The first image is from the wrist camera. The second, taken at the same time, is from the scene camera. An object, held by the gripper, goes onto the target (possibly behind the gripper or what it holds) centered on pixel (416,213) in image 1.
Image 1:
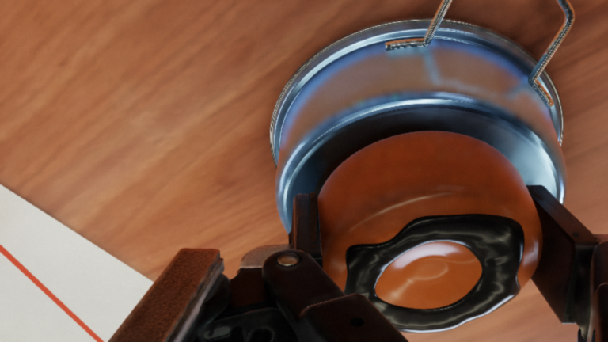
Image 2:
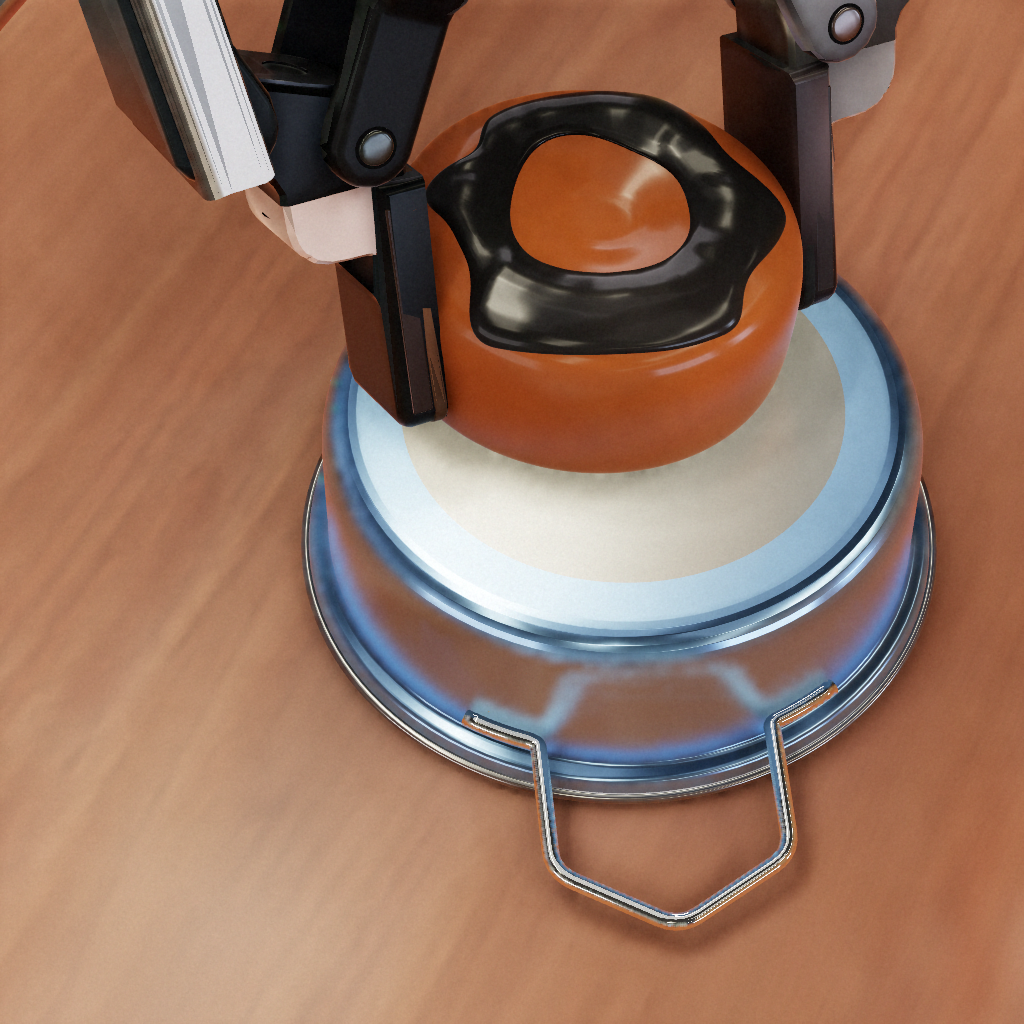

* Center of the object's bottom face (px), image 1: [415, 206]
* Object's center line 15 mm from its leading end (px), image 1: [424, 246]
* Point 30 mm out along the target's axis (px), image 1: [423, 294]
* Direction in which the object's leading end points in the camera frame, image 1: [-0.01, -0.67, 0.74]
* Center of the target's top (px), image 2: [622, 402]
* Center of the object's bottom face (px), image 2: [583, 332]
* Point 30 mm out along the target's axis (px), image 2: [627, 264]
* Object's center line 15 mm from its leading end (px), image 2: [593, 258]
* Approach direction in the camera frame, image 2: [0.01, 0.61, 0.80]
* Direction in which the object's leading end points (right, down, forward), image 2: [-0.07, 0.65, 0.76]
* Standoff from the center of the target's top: 6.5 mm
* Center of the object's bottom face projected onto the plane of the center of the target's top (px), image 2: [583, 360]
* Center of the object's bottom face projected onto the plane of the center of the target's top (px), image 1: [414, 191]
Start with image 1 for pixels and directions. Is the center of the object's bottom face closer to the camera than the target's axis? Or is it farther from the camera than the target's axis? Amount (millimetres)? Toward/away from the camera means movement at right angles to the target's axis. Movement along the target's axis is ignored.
9.8 mm closer
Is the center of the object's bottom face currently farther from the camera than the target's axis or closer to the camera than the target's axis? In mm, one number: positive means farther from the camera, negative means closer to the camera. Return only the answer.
-9.8
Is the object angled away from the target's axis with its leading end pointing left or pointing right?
Left
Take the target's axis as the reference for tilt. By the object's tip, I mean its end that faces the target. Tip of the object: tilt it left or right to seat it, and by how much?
Right by 6°
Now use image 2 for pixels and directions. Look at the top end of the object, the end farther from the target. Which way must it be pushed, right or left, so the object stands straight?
Left
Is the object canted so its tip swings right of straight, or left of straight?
Left
